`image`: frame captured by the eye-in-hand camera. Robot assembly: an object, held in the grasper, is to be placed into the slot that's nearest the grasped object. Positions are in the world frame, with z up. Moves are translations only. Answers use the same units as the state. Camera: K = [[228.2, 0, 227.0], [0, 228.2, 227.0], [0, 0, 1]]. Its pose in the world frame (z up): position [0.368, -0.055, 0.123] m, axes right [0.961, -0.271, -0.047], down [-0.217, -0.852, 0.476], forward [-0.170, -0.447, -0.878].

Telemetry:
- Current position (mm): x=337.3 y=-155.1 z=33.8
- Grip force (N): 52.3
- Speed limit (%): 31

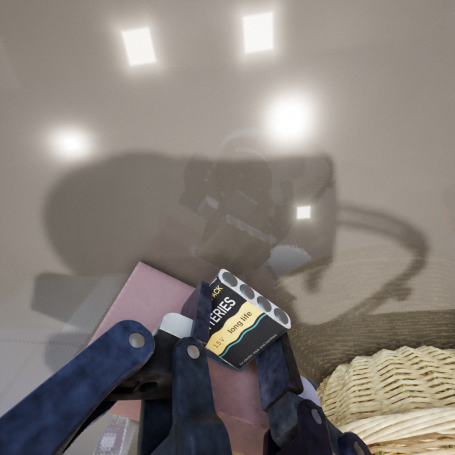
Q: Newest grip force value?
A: 52.3 N

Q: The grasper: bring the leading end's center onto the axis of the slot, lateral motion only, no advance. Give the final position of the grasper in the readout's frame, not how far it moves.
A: x=336.7 y=-154.5 z=35.3
